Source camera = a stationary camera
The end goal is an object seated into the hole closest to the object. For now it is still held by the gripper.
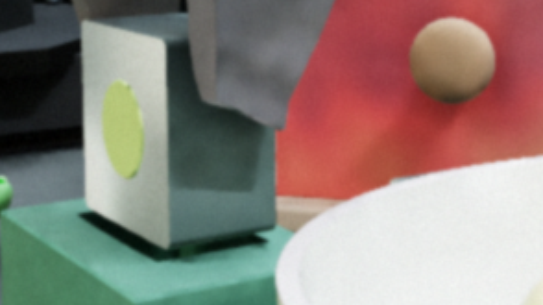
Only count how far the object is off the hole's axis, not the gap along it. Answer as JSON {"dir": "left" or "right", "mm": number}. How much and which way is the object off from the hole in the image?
{"dir": "right", "mm": 2}

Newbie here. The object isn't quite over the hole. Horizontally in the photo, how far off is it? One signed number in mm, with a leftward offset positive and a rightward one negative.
-2 mm

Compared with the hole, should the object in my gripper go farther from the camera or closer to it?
It should go farther from the camera.
